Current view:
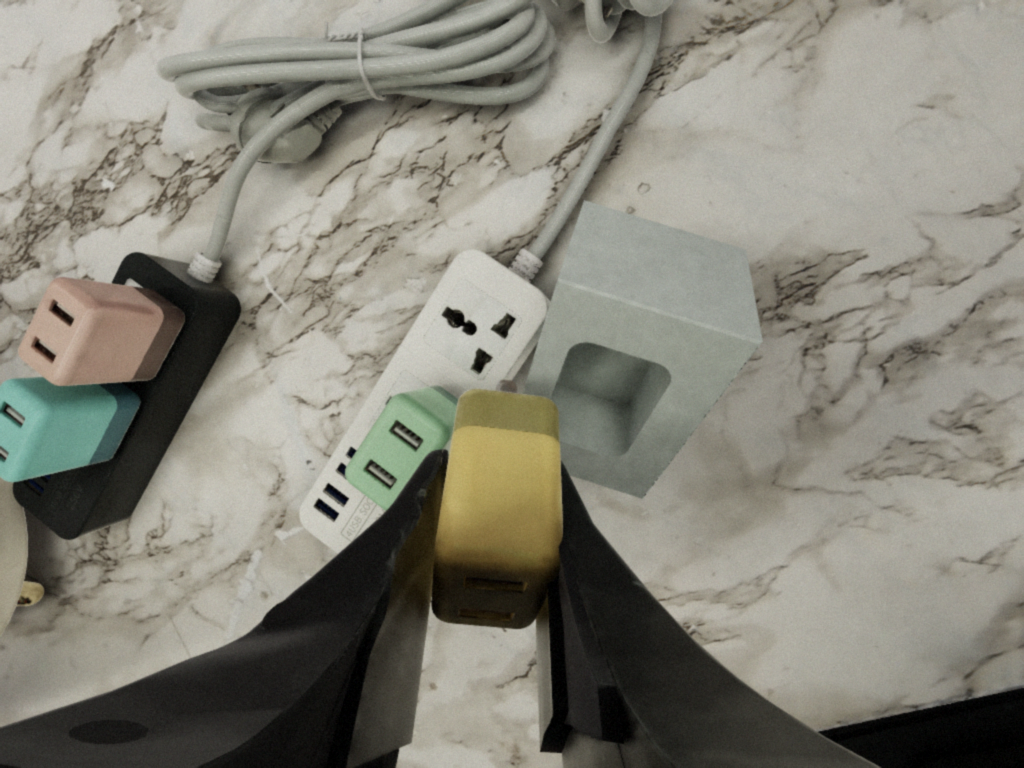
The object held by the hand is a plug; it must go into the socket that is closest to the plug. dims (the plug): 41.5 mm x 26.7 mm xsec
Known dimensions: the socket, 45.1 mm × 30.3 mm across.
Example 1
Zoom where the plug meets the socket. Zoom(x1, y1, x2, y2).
zoom(290, 270, 770, 750)
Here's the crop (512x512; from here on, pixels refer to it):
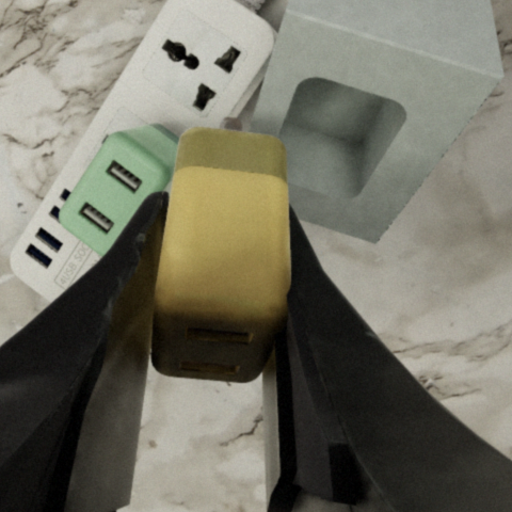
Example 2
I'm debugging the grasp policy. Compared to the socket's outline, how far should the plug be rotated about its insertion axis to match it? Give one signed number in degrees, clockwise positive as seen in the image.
3°
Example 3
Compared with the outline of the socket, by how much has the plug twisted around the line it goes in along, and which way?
Anticlockwise, 3°.
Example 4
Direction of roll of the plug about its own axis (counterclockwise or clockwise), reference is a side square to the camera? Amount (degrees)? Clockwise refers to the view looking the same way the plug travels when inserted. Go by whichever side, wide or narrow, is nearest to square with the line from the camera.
5° clockwise
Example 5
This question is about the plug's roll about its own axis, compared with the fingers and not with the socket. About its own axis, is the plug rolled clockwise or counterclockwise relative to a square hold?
clockwise
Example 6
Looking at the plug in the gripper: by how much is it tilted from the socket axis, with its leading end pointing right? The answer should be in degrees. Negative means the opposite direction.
-12
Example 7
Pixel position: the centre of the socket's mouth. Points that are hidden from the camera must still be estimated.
[330, 144]
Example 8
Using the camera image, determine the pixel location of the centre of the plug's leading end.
[228, 133]
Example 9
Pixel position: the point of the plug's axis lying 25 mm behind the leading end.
[223, 204]
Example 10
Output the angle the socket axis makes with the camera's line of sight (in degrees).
46
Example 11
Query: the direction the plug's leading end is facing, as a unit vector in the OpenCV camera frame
[0.04, -0.72, 0.69]
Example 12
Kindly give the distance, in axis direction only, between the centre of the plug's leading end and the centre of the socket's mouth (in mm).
4.9
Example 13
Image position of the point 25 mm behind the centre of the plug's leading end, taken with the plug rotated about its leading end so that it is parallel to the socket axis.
[204, 201]
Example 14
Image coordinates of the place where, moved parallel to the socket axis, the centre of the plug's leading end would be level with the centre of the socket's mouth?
[232, 122]
